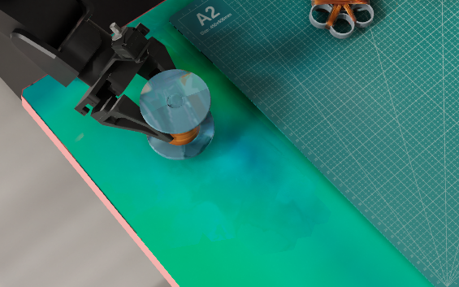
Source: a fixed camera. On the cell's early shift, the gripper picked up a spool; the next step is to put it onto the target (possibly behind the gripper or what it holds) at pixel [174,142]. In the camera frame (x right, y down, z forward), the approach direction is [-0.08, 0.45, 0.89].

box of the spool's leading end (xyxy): [146, 98, 214, 160]
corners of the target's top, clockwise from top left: [51, 131], [194, 38], [296, 153], [152, 255]
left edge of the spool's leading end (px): [145, 128]
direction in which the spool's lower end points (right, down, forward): [0.01, 0.44, 0.90]
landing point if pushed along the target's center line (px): [179, 138]
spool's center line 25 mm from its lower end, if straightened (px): [180, 118]
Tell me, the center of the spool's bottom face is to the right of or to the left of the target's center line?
right
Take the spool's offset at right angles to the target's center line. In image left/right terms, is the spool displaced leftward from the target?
No
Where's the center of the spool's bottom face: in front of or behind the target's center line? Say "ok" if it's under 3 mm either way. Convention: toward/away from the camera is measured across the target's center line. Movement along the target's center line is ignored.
behind
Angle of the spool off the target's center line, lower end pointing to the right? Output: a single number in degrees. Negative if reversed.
6
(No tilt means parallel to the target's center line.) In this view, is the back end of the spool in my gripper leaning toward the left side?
Yes
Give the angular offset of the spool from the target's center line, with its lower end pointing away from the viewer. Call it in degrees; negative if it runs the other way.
1
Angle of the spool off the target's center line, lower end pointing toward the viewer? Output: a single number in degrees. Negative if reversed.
-1
